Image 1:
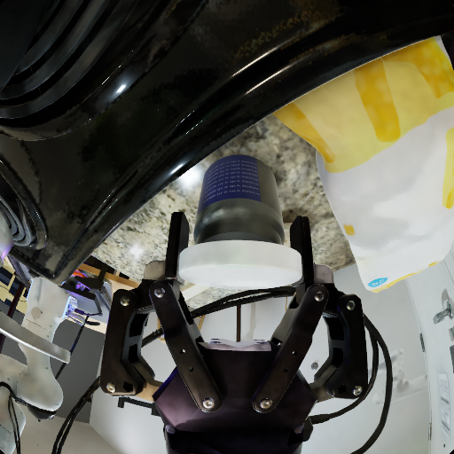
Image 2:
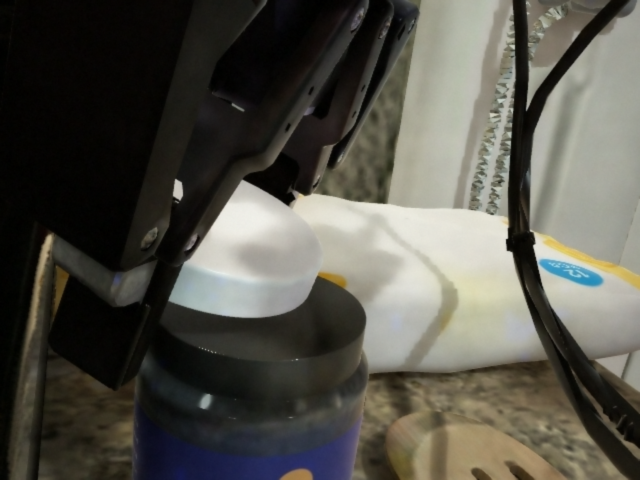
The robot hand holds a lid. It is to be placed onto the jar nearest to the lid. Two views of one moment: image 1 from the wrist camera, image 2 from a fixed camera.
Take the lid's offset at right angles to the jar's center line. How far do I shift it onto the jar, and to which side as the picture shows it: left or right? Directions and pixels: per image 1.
0.8 mm to the left

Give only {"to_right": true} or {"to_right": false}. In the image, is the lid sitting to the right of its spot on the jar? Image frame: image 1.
{"to_right": true}

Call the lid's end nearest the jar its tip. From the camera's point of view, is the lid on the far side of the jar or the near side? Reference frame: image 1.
The near side

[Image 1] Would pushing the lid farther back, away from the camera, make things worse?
No

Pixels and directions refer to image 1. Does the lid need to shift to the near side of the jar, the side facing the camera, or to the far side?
far

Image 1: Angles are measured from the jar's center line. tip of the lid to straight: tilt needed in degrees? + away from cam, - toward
+17°

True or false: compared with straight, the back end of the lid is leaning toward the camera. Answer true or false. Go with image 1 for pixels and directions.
false

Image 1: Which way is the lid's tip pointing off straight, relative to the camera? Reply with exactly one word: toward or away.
toward
